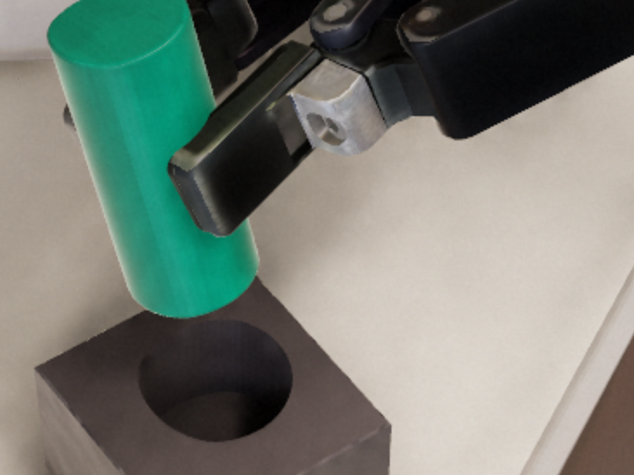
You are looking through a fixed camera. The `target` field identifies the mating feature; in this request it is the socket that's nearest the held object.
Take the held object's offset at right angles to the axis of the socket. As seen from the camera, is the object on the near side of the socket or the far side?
far
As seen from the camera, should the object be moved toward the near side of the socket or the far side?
near
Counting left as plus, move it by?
-3.7 mm
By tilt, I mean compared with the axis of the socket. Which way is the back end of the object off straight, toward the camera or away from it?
Away from the camera, by 11°.
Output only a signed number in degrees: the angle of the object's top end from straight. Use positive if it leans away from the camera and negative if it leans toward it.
11
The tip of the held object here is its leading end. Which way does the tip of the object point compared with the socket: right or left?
Right
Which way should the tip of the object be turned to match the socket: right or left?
Left
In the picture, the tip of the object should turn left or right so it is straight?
left
